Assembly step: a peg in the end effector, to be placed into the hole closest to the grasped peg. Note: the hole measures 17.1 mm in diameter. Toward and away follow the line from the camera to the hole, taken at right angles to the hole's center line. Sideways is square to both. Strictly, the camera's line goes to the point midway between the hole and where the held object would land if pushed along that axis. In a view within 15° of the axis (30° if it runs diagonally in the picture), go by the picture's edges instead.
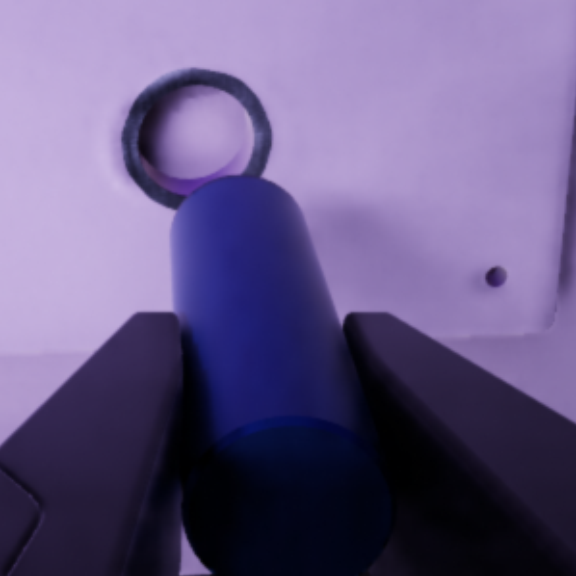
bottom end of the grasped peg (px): [238, 237]
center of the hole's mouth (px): [196, 142]
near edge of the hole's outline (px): [175, 89]
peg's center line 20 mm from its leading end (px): [253, 321]
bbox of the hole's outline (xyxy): [137, 85, 254, 197]
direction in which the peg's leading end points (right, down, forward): [0.02, -0.28, 0.96]
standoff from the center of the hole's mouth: 35.2 mm
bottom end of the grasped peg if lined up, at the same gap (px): [232, 236]
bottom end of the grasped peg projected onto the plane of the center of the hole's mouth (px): [201, 143]
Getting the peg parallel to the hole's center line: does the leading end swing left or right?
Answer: left
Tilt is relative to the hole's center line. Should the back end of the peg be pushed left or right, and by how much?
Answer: Right, 4.6°
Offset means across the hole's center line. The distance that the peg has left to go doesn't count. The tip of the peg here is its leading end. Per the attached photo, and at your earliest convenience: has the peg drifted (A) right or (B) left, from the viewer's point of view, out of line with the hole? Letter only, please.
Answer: A
